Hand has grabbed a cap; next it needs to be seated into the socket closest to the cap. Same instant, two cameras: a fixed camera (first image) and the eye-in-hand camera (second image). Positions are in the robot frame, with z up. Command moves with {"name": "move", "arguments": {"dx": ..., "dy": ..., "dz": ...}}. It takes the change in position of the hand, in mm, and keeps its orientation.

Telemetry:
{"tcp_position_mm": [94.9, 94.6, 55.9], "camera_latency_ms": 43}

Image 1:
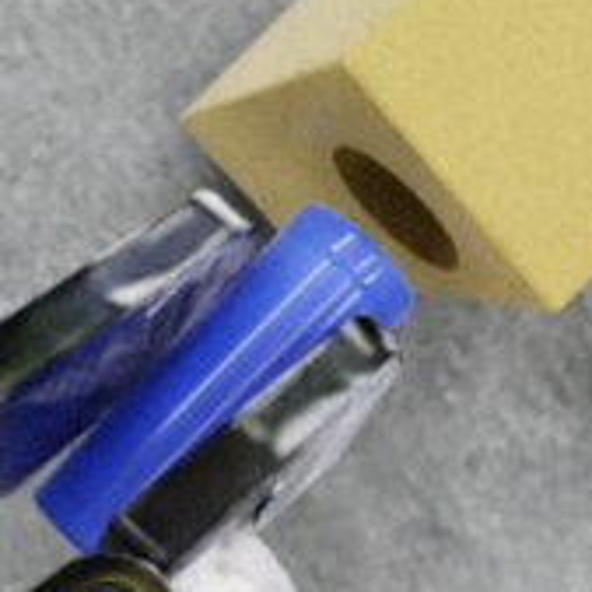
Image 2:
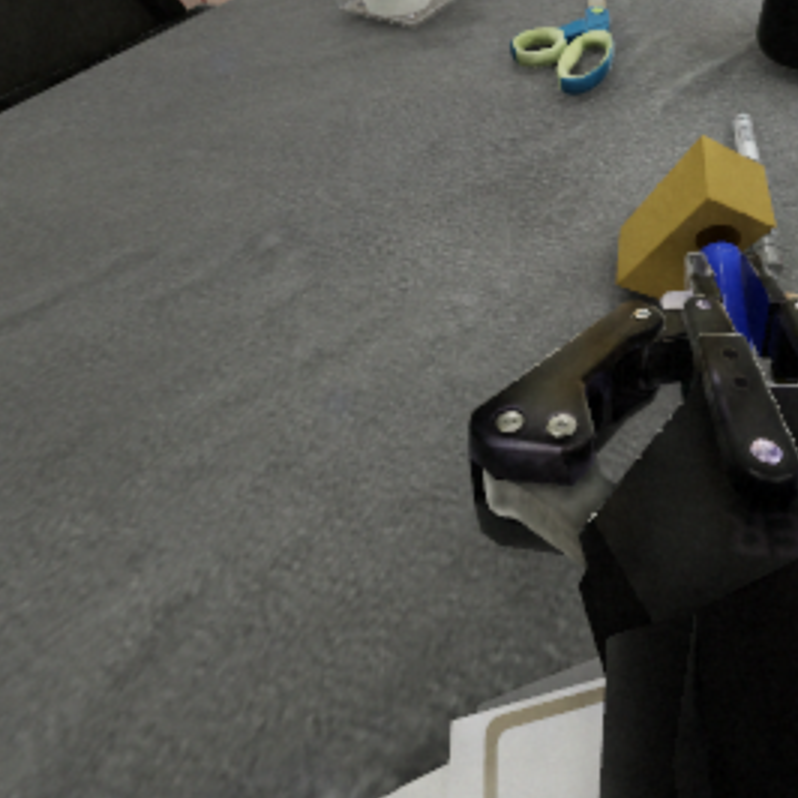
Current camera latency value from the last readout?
43 ms

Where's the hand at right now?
[94.9, 94.6, 55.9]
